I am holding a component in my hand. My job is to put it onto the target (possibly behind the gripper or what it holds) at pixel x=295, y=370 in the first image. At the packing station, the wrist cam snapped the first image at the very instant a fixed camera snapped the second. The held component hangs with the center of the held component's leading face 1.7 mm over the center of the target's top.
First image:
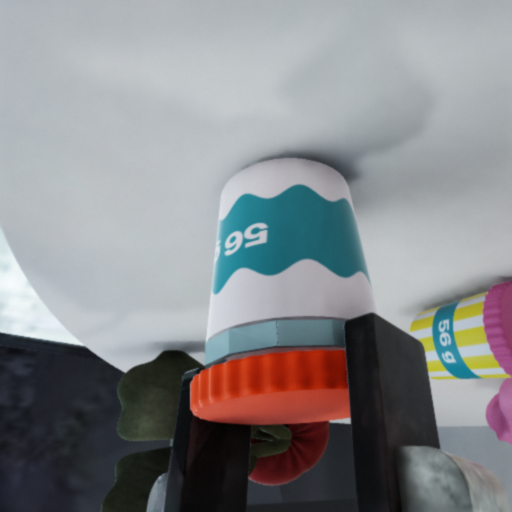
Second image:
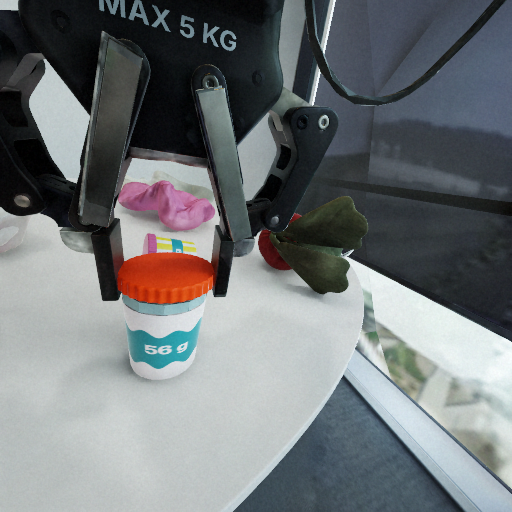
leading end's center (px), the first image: x=294, y=377
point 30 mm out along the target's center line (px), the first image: x=303, y=505
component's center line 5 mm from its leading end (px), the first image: x=296, y=397
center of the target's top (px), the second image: x=167, y=283
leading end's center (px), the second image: x=169, y=280
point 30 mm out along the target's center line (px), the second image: x=169, y=232
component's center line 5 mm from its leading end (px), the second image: x=169, y=271
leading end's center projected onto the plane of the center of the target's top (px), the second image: x=168, y=282
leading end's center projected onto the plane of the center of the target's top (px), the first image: x=294, y=370
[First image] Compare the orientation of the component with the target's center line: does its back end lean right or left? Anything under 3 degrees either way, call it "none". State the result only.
none
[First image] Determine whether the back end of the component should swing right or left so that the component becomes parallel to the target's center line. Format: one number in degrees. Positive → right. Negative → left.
-2
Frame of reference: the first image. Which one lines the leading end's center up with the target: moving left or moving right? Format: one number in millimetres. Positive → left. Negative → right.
0
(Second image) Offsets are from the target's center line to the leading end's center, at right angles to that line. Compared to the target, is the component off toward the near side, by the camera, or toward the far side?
Toward the far side, 1 mm.
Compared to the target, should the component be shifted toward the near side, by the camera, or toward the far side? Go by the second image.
Toward the near side, 1 mm.
